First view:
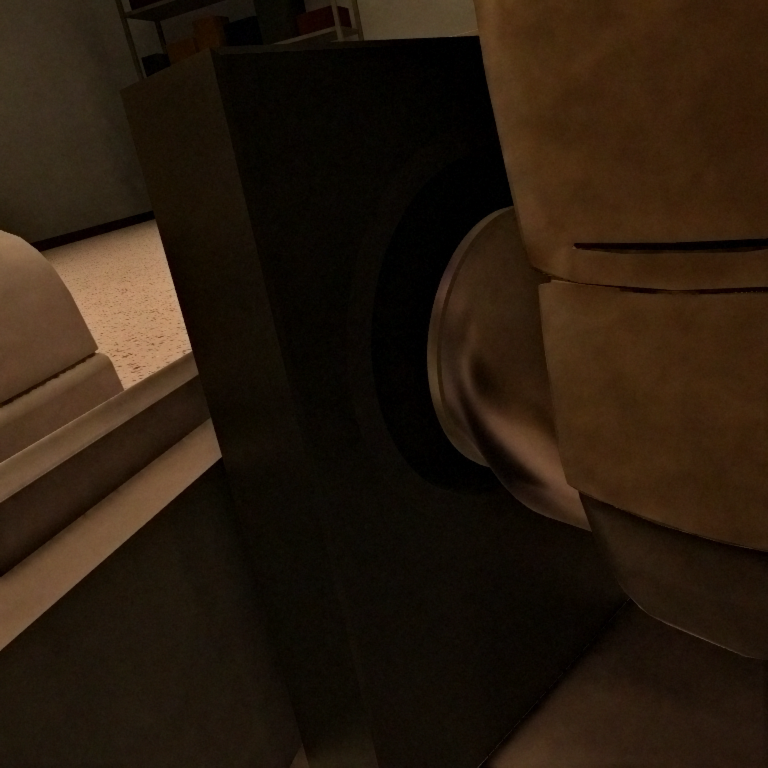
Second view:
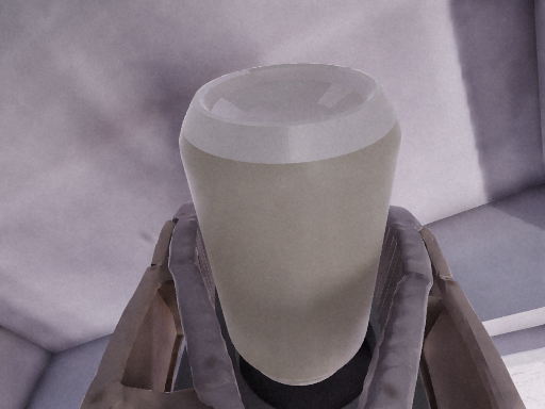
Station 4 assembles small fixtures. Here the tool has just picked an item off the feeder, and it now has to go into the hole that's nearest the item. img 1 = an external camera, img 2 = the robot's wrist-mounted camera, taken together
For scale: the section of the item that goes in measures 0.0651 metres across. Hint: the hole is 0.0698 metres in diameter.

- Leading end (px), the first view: (512, 338)
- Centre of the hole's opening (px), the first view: (496, 329)
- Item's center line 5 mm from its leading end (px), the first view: (532, 341)
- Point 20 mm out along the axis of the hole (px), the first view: (583, 336)
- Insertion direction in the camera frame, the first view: [-0.68, -0.13, 0.72]
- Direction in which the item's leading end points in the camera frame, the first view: [-0.69, -0.15, 0.71]
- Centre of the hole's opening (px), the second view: (304, 337)
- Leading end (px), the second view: (296, 330)
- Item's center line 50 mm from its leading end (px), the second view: (293, 262)
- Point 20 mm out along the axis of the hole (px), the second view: (303, 314)
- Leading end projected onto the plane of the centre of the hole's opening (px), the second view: (296, 331)
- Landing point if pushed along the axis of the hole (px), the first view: (508, 338)

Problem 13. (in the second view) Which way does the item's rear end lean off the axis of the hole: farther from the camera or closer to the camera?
Farther

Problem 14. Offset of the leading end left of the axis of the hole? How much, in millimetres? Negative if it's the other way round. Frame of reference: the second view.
3.6

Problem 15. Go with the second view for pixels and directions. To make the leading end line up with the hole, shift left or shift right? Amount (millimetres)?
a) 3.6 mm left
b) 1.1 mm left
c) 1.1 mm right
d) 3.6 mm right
d

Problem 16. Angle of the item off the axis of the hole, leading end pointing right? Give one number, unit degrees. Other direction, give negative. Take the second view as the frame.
0

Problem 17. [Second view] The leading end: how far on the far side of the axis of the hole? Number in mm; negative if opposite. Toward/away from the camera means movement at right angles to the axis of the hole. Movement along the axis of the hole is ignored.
3.2

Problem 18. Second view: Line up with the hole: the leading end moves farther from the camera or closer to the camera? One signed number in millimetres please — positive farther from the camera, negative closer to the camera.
-3.2

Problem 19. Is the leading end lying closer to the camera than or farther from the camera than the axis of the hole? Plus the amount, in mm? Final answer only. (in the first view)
Farther, 4.6 mm

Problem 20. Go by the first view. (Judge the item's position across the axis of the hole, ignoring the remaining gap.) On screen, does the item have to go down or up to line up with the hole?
Up

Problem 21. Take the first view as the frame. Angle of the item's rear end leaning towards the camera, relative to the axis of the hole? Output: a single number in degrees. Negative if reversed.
-1
